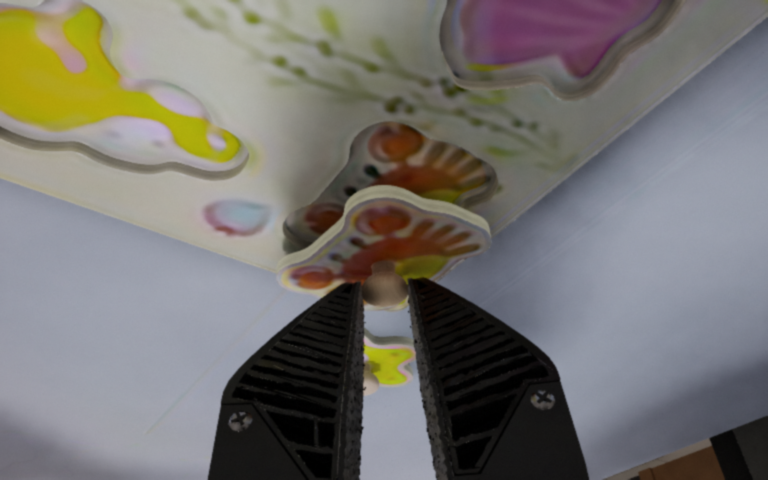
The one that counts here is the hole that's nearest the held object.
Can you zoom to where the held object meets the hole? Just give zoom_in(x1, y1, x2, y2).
zoom_in(210, 0, 670, 460)
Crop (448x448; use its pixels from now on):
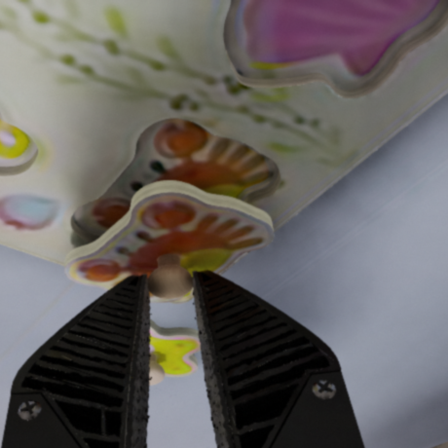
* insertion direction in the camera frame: [-0.04, -0.77, 0.64]
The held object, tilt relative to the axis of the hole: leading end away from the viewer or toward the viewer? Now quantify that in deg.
7.8 degrees toward
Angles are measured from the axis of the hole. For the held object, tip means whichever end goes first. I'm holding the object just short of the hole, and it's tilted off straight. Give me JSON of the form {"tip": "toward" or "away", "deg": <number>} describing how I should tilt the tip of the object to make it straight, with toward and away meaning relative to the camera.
{"tip": "away", "deg": 7.8}
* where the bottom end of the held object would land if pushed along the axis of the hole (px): (162, 220)
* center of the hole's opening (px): (171, 203)
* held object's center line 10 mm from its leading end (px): (165, 274)
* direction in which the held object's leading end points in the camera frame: [-0.05, -0.85, 0.52]
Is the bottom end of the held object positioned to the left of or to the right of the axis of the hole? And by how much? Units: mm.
2.8 mm left
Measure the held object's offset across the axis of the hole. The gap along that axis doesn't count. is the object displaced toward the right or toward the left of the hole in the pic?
toward the left
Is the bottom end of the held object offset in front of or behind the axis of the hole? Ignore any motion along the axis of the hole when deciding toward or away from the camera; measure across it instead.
behind
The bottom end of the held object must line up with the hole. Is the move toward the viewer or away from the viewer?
toward
